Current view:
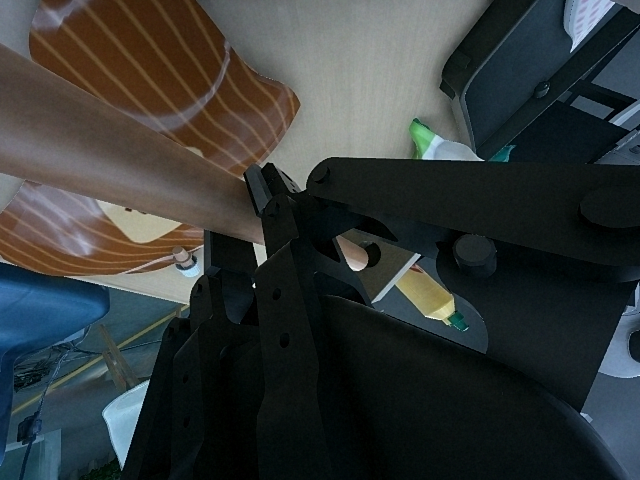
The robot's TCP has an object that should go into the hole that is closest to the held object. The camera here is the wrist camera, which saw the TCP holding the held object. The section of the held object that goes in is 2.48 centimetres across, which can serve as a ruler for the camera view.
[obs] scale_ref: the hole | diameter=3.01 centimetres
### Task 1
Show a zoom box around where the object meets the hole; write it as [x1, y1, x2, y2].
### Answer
[300, 200, 400, 300]
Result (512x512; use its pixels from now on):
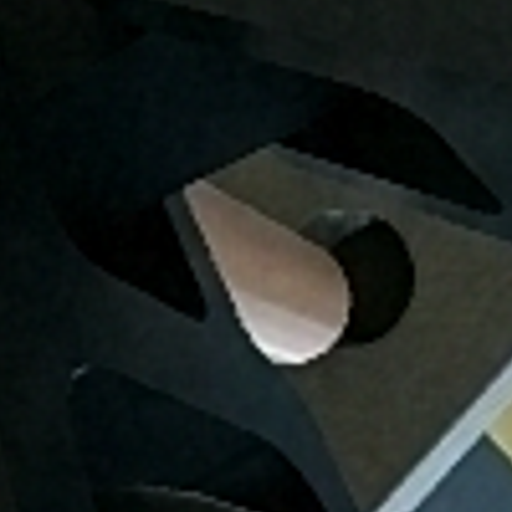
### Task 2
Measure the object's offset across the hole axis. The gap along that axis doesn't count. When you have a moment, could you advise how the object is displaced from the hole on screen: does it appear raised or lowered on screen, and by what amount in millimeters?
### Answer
Lowered, 7.3 mm
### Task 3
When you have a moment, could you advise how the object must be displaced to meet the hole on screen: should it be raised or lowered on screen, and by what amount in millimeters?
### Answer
Raised, 7.3 mm
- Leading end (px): [292, 302]
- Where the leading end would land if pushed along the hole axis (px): [332, 309]
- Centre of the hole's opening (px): [345, 277]
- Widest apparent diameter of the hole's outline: 138 px
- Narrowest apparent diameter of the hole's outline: 133 px
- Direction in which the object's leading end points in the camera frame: [0.51, 0.23, 0.83]
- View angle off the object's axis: 23°
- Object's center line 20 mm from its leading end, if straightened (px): [252, 296]
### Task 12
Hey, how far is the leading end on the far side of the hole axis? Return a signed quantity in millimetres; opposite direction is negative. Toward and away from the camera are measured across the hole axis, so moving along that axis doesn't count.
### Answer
1.7
